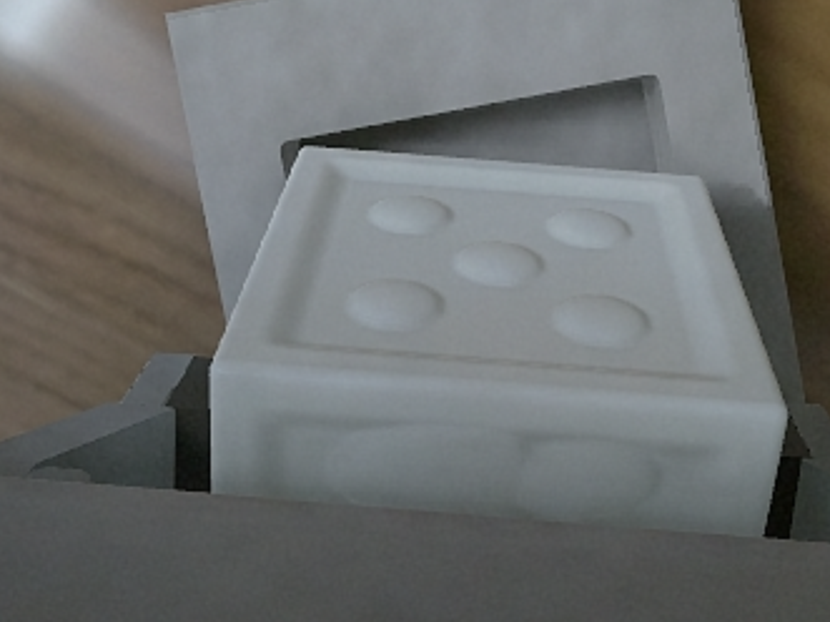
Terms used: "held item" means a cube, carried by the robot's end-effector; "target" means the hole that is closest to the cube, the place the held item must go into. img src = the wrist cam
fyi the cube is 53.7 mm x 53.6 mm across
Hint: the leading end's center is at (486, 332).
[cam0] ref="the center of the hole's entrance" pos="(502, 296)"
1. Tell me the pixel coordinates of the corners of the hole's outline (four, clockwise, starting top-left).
(278, 142), (658, 72), (723, 448), (350, 513)

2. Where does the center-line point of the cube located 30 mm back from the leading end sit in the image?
(482, 467)

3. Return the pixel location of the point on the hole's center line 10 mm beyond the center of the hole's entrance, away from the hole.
(503, 309)

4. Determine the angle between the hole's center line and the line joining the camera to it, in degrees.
11 degrees

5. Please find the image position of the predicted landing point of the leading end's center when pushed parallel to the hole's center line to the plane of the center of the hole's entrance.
(485, 317)

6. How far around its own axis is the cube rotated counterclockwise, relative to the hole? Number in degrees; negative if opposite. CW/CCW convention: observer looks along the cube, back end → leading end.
-15

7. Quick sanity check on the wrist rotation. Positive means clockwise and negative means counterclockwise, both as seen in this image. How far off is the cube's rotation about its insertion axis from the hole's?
15°

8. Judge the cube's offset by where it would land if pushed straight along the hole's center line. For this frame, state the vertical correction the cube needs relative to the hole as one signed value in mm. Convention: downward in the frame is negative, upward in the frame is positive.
+3.2 mm

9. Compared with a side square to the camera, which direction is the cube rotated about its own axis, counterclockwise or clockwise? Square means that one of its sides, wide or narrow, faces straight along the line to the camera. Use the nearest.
clockwise

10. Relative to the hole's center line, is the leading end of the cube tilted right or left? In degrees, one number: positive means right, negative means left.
1

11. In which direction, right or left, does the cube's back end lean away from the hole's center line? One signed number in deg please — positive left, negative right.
1

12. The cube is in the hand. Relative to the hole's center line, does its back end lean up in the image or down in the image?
down

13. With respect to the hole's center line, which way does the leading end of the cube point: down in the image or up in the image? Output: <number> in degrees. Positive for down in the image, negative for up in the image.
-19
